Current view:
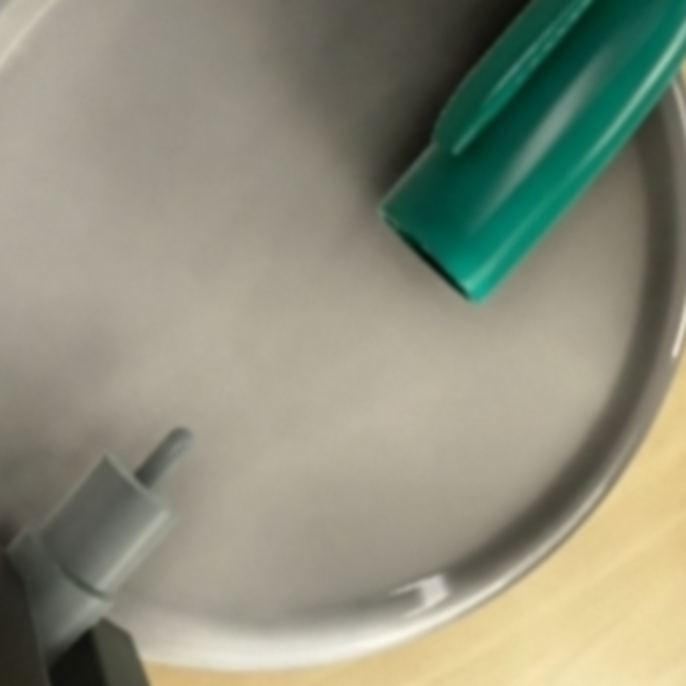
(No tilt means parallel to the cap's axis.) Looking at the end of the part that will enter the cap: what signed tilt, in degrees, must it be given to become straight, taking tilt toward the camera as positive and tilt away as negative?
10°
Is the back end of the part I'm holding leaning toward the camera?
Yes.
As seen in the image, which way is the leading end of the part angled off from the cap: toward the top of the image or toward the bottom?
top
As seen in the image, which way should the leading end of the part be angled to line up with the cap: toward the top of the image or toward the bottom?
bottom
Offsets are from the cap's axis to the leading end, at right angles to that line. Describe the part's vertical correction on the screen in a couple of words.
Move it down
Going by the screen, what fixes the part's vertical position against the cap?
Bring it lower
